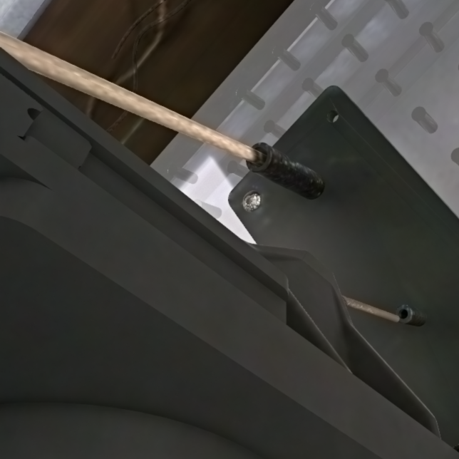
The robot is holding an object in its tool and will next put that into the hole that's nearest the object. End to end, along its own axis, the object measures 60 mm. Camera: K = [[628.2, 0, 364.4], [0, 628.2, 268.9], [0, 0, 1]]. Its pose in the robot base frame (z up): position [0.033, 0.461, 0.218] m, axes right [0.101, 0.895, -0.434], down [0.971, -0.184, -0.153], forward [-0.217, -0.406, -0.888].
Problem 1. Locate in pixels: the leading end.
(396, 318)
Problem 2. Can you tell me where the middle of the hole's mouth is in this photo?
(403, 314)
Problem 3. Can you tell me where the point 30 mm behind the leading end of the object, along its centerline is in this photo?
(347, 301)
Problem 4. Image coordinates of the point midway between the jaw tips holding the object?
(309, 267)
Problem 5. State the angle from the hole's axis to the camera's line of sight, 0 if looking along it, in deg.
22.9°
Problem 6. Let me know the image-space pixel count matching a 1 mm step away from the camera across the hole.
2.7
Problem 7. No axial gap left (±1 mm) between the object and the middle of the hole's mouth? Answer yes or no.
no
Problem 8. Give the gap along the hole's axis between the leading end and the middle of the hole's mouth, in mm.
5.4 mm
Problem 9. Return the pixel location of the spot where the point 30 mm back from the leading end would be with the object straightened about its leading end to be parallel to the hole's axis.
(356, 310)
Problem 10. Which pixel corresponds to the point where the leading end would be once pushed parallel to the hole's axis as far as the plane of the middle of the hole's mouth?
(403, 320)
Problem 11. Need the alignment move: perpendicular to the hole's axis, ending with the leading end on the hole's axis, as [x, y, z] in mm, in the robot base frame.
[-2.1, 0.3, 0.0]
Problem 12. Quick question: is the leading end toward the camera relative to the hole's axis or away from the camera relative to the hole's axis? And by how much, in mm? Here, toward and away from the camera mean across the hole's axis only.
toward, 0.4 mm
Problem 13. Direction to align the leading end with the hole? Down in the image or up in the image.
up
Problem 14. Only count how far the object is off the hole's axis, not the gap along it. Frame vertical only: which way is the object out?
Toward the bottom
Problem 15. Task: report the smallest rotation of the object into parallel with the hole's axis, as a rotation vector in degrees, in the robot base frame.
[-5, 6, 0]
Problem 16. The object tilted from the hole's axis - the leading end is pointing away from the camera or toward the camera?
toward
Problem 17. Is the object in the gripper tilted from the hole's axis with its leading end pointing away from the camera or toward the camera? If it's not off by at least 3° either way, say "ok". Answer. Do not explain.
toward
